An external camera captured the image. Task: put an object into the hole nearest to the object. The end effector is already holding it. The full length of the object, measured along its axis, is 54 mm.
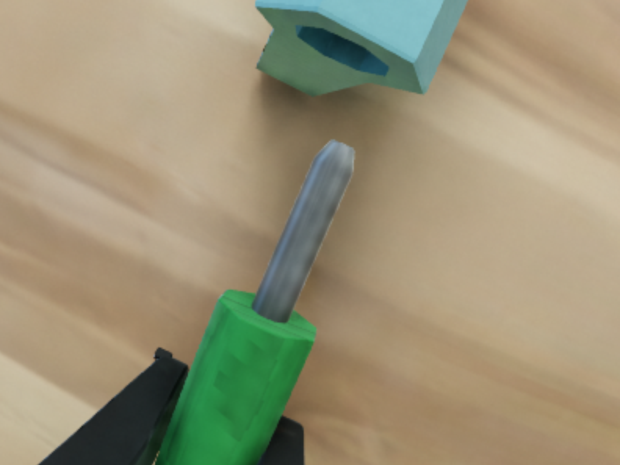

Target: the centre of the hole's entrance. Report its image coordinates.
(341, 51)
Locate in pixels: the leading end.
(343, 143)
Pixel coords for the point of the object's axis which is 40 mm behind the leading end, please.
(224, 421)
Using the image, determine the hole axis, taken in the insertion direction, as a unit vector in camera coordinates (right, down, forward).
[0.41, -0.91, 0.06]
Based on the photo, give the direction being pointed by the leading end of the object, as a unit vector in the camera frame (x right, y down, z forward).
[0.41, -0.91, -0.06]
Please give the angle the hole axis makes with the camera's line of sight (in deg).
76.3°
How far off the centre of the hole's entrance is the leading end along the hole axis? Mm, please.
12.4 mm
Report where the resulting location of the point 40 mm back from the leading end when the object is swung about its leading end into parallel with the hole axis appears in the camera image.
(213, 433)
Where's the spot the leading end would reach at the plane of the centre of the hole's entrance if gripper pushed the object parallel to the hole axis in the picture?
(384, 54)
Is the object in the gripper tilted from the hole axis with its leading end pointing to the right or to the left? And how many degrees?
left, 1.2°
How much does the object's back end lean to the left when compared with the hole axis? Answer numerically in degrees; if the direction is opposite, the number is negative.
-1.2
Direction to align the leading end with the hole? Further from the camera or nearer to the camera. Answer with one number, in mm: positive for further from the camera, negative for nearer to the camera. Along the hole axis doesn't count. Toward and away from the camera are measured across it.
+8.0
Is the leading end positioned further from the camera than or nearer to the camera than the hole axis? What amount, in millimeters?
nearer, 8.0 mm
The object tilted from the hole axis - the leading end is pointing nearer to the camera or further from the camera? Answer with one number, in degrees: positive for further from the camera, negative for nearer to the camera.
-7.0
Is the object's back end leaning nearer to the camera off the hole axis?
no
